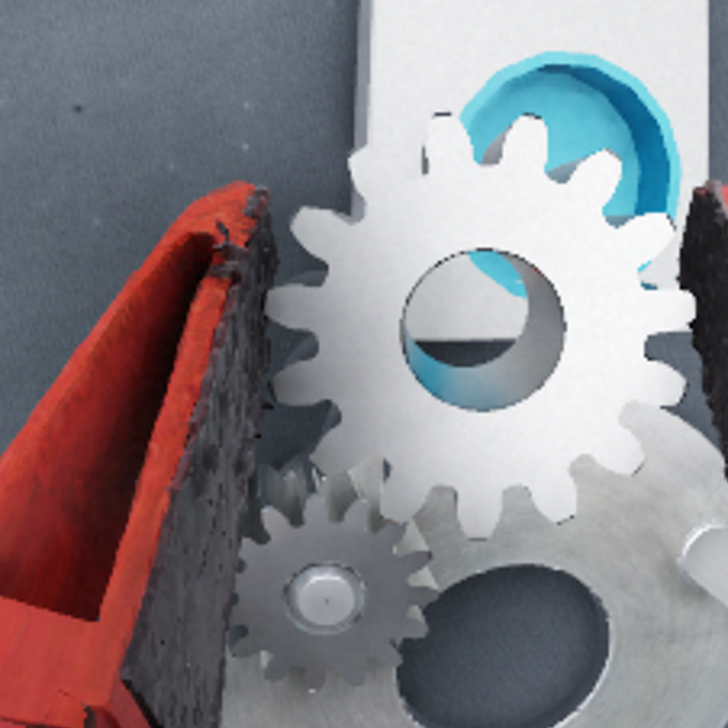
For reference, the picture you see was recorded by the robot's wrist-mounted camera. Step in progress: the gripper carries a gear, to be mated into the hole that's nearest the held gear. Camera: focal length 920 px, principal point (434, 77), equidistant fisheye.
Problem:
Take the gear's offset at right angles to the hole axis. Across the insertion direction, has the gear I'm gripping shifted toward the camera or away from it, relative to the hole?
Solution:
It has shifted toward the camera.

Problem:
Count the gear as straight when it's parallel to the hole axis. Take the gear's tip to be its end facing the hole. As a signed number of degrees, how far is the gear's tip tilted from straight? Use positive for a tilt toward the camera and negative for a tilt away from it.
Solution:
-11°

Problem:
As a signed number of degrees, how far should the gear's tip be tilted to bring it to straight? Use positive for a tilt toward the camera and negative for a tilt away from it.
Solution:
+11°

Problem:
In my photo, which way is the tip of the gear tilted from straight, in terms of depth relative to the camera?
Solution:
Away from the camera

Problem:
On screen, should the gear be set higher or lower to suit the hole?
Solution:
higher

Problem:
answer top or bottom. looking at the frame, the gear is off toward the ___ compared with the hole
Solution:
bottom
